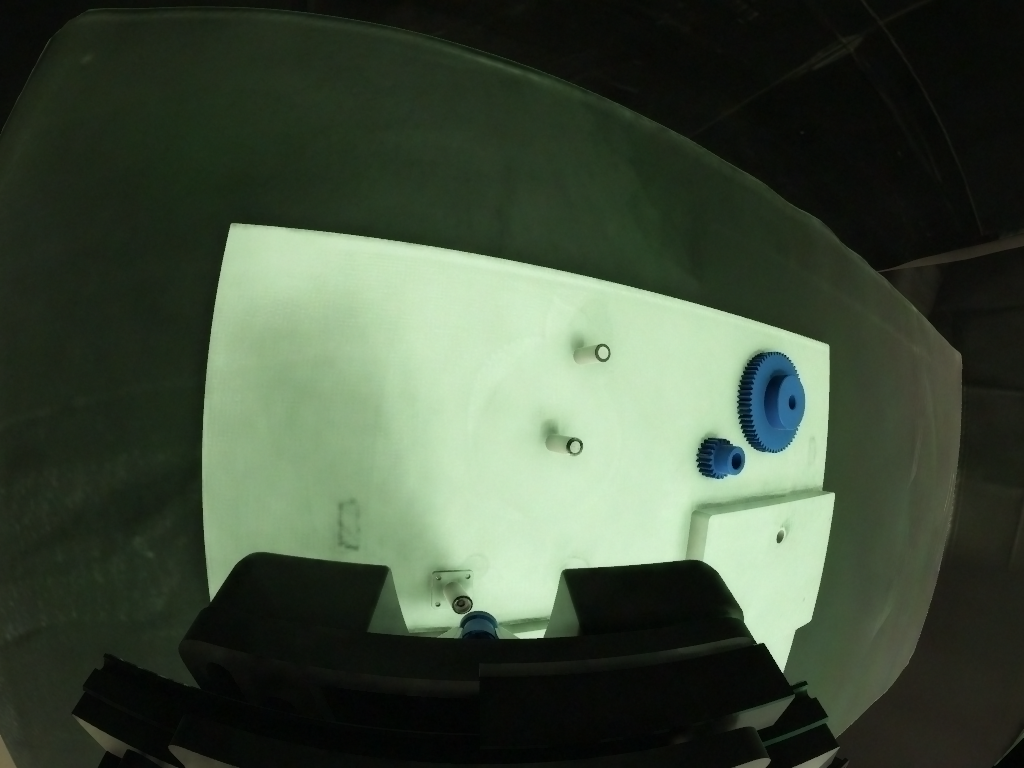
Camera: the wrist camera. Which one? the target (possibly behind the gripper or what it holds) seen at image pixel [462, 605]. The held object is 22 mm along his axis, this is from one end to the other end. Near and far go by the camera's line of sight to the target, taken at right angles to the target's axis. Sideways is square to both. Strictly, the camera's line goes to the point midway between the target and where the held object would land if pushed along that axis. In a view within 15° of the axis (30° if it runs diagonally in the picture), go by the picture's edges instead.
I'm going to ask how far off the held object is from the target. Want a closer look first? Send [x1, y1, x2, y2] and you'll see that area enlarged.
[410, 570, 510, 670]
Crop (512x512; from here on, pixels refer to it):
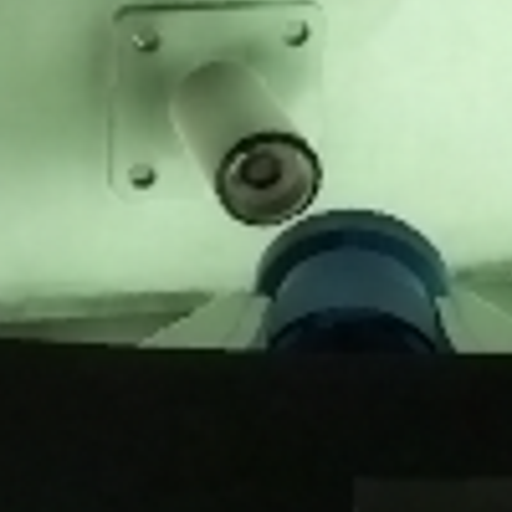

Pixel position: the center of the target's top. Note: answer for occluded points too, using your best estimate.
(270,182)

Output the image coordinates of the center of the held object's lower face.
(352,289)

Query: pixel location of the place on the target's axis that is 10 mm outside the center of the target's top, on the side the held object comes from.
(309,240)

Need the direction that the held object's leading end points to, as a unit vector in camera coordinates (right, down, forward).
[-0.06, 0.05, 1.00]

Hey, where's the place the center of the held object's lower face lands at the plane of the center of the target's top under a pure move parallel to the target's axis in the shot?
(312,231)

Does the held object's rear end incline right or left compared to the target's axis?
Left

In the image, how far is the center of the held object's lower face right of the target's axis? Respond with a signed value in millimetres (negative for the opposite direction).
+1

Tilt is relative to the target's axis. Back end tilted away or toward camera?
toward

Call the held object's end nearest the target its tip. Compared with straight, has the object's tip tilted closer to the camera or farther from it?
Farther from the camera.

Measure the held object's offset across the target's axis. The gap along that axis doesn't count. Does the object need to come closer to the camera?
Yes.

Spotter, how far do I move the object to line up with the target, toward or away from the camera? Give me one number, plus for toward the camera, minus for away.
+6 mm
